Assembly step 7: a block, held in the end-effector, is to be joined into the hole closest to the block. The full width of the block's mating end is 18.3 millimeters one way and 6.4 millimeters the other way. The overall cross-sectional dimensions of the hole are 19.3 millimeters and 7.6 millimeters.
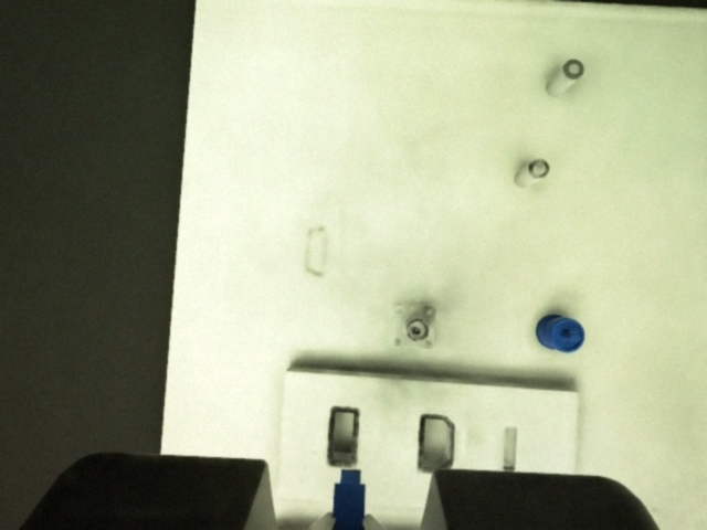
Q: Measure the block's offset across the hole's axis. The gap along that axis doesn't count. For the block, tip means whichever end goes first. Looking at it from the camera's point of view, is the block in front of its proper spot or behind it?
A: behind
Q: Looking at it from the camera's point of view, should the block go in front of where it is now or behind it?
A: front
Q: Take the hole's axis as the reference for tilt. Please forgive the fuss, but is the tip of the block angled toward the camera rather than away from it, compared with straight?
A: Yes
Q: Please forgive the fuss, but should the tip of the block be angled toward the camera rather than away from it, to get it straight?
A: No
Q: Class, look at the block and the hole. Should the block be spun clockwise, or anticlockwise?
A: clockwise
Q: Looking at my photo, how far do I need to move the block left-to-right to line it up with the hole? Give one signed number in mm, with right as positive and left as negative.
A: -4.8 mm
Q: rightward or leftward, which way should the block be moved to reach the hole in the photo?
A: leftward
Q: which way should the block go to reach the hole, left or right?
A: left
